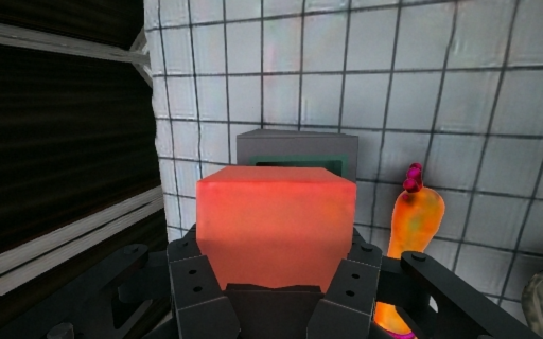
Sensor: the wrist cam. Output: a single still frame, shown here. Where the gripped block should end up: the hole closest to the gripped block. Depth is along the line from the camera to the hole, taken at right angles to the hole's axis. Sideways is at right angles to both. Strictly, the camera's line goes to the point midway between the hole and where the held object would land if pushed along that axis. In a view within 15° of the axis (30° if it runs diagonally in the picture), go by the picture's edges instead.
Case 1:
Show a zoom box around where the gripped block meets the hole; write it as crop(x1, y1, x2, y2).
crop(160, 80, 410, 330)
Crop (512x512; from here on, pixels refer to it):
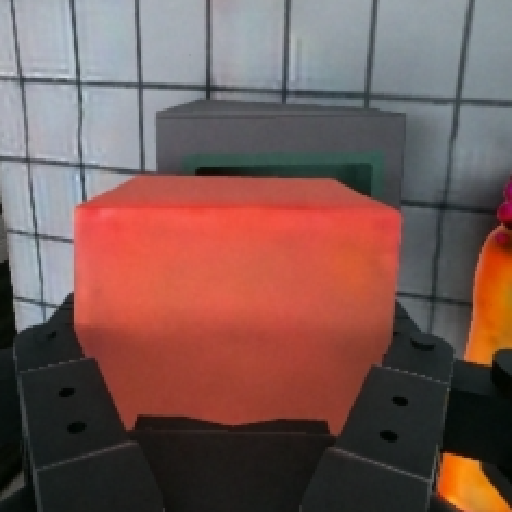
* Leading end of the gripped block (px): (233, 274)
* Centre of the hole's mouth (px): (284, 251)
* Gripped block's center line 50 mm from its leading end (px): (232, 333)
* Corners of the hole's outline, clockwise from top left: (195, 167), (372, 163), (363, 327), (197, 338)
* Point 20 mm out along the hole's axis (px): (296, 269)
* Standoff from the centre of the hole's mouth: 22.6 mm
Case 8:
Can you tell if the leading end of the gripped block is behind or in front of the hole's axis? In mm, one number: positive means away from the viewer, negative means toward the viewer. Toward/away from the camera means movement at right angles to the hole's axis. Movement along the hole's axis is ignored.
-11.3
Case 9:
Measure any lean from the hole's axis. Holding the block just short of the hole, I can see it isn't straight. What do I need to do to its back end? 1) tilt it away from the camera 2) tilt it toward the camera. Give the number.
1
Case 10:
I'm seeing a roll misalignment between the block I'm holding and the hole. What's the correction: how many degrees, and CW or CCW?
2° CCW
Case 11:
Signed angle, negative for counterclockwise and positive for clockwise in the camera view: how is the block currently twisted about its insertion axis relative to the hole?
2°
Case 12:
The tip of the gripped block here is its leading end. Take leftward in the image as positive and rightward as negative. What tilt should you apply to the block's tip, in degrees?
5°
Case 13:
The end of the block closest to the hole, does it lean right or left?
It leans right.
